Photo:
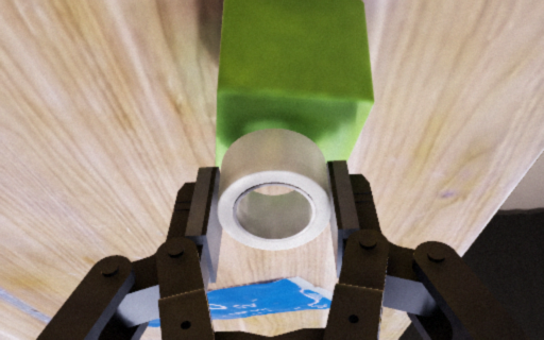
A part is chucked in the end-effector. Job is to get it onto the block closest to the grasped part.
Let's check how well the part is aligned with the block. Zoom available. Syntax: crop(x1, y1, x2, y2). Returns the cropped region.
crop(140, 50, 430, 340)
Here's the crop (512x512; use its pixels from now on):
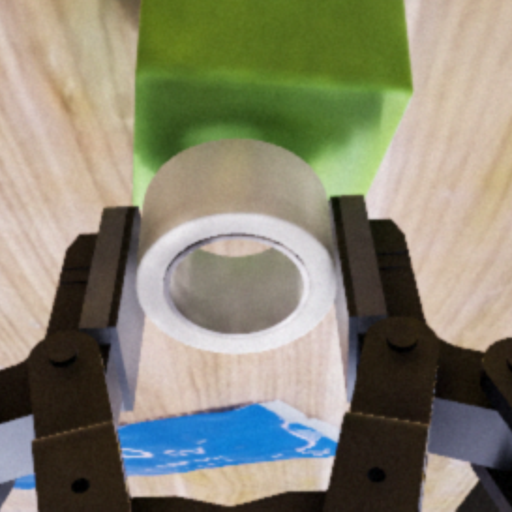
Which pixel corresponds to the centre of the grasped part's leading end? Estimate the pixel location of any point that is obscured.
(235, 211)
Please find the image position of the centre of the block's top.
(259, 158)
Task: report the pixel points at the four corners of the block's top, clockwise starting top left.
(134, 73), (417, 93), (355, 225), (131, 211)
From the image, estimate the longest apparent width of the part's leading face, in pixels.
185 px
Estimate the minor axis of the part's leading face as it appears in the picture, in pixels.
140 px
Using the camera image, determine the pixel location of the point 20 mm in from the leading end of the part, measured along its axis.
(236, 278)
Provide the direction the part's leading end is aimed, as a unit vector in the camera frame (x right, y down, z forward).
[-0.01, -0.66, 0.75]
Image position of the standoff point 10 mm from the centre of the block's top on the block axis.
(259, 198)
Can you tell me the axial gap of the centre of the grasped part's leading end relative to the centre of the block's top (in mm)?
11.7 mm
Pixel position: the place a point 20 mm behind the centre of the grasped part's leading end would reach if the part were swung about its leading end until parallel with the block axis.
(234, 297)
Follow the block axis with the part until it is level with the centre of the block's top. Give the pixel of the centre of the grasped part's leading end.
(236, 165)
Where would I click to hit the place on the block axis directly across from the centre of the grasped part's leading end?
(259, 205)
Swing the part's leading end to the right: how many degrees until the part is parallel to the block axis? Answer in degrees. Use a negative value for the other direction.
+1.1
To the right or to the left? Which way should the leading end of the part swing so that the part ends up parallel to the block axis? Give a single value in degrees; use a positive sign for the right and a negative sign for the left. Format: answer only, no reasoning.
+1.1
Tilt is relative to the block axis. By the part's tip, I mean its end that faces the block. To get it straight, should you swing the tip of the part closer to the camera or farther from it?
closer
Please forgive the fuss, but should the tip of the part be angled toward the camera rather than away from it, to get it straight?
Yes
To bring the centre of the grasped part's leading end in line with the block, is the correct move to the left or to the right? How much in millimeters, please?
Right, 5.1 mm
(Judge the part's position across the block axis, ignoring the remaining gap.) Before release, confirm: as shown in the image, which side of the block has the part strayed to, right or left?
Left
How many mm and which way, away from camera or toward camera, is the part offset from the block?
2.7 mm away from the camera.
